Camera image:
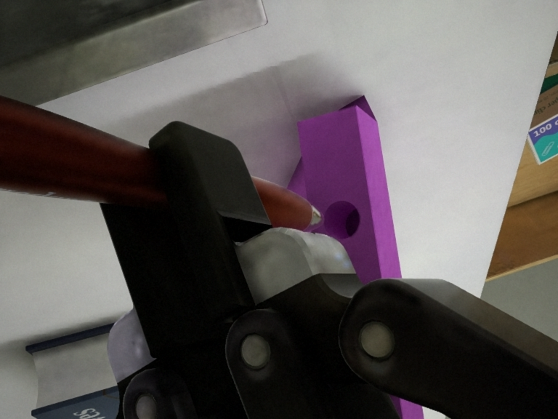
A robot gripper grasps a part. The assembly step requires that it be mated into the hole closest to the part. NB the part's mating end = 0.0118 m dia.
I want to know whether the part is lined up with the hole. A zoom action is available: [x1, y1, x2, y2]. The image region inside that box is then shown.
[200, 130, 420, 350]
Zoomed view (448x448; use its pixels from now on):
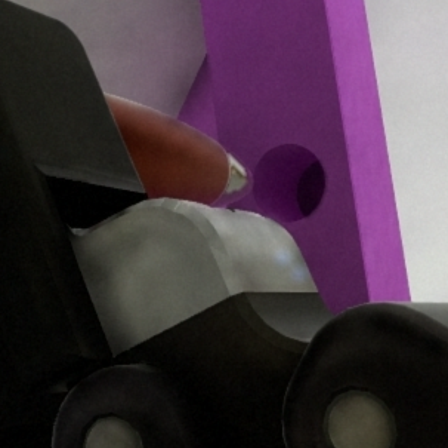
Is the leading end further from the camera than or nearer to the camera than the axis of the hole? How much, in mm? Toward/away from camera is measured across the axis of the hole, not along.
5.6 mm nearer
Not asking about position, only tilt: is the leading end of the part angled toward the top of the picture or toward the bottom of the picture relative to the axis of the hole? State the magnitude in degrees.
1 deg down
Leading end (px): (243, 183)
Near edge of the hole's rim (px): (324, 191)
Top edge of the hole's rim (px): (296, 144)
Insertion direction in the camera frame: [0.46, 0.10, 0.88]
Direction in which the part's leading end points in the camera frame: [0.47, 0.12, 0.88]
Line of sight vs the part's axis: 25 deg
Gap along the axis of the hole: 32.1 mm
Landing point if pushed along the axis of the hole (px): (314, 198)
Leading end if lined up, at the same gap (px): (213, 164)
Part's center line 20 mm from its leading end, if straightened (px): (185, 170)
